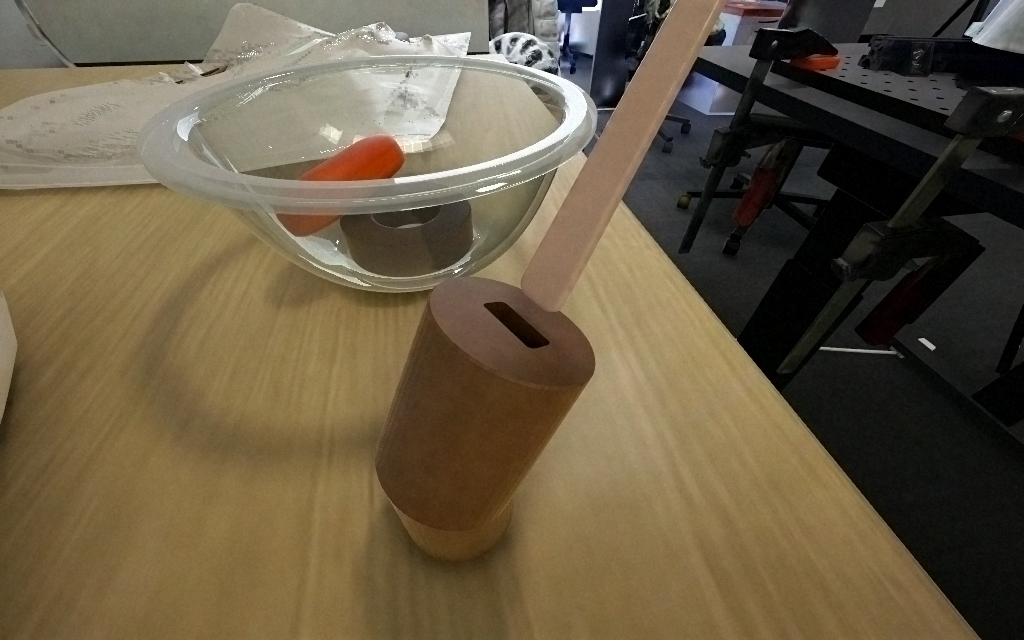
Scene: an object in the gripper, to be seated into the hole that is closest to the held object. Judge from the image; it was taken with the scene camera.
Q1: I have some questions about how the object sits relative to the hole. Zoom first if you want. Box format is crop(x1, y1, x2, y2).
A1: crop(420, 110, 720, 410)
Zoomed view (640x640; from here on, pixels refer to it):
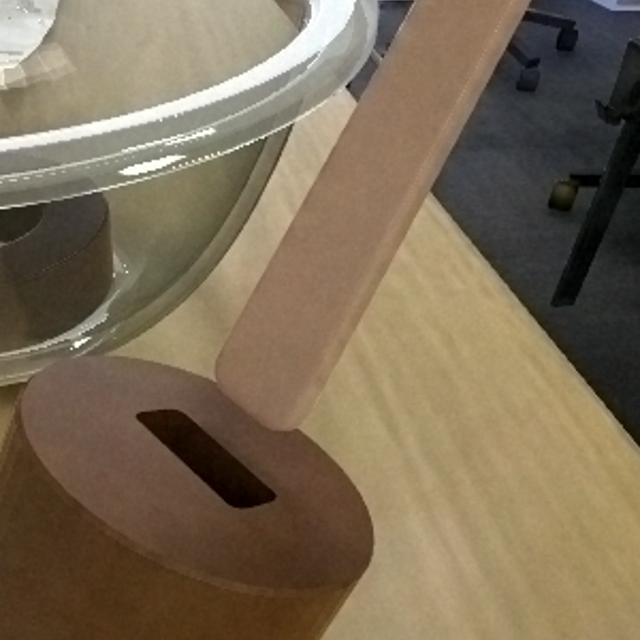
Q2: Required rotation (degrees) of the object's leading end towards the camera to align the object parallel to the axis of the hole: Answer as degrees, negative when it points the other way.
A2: -3
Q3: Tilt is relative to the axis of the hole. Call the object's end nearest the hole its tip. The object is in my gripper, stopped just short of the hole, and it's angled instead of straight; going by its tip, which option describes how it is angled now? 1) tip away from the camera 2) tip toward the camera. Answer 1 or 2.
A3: 2
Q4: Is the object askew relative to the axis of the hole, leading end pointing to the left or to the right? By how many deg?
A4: Left, 2°
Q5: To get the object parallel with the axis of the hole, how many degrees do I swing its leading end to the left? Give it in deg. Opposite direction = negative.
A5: -2
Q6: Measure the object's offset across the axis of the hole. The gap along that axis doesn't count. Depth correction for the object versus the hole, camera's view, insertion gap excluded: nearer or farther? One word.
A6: nearer
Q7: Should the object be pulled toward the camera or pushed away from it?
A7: pulled
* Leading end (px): (248, 409)
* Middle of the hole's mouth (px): (205, 455)
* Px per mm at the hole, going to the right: 9.9
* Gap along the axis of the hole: 0.5 cm
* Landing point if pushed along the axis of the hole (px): (229, 447)
